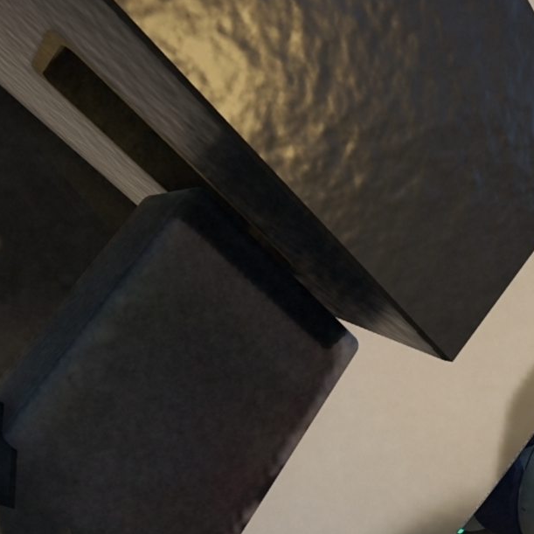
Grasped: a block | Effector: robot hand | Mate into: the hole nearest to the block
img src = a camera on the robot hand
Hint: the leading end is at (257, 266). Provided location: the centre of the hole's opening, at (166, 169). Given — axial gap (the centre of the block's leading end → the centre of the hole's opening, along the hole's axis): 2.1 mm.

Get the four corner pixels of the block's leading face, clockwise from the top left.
(148, 190), (203, 180), (366, 342), (293, 324)
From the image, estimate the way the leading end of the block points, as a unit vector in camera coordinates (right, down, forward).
[0.57, -0.80, 0.19]
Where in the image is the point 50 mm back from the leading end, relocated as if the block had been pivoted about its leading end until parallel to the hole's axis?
(108, 456)
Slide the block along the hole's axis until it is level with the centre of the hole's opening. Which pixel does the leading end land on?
(262, 258)
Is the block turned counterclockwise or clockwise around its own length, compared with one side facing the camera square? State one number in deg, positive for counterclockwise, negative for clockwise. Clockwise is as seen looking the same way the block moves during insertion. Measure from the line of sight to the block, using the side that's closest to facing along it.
-27
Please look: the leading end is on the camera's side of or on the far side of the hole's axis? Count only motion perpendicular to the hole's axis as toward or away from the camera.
Far side
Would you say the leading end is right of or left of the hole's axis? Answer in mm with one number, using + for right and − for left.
26.3
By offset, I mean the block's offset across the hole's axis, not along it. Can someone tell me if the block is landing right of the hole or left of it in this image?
It's landing right of it.
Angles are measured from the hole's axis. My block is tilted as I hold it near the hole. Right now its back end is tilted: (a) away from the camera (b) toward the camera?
b
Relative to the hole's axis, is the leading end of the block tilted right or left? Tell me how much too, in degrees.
Left, 2 deg
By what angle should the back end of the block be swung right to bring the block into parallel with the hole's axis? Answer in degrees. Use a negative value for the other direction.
-2
